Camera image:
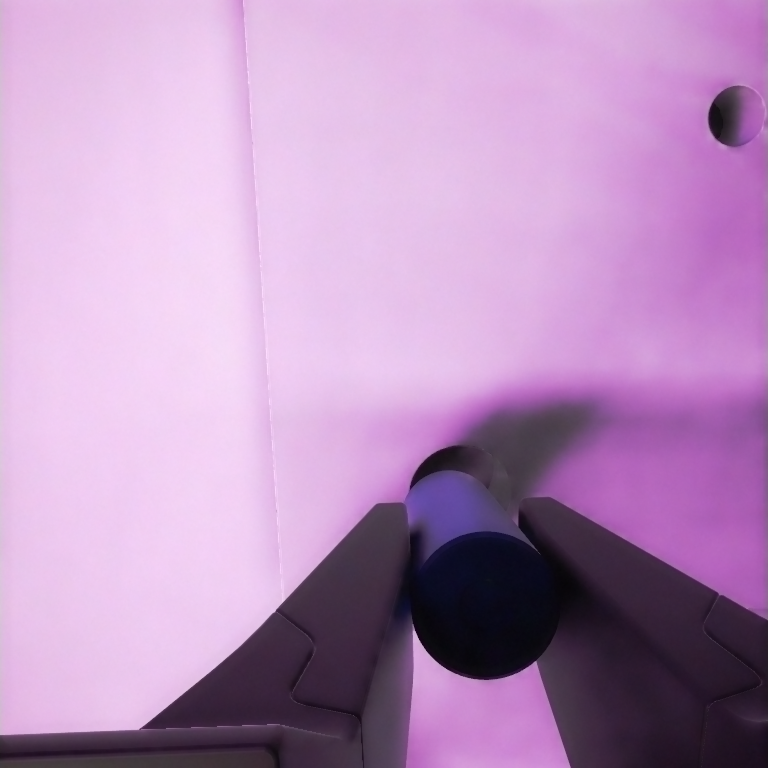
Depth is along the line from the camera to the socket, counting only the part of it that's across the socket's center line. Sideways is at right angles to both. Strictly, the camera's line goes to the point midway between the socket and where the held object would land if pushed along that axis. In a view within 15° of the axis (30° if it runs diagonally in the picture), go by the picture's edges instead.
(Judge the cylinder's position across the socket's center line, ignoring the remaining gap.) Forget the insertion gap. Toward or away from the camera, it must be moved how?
Toward the camera
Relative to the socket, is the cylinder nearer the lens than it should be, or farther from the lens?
Farther
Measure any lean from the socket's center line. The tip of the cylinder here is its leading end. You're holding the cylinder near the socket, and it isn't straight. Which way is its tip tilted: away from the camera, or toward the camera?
away
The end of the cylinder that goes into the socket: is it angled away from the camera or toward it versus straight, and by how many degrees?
Away from the camera, 11°
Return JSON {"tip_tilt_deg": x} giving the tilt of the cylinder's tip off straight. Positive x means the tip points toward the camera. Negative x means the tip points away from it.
{"tip_tilt_deg": -11}
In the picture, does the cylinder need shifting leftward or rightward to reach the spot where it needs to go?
It needs shifting rightward.
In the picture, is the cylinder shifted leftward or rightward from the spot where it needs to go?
It's shifted leftward.
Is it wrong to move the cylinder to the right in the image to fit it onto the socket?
No
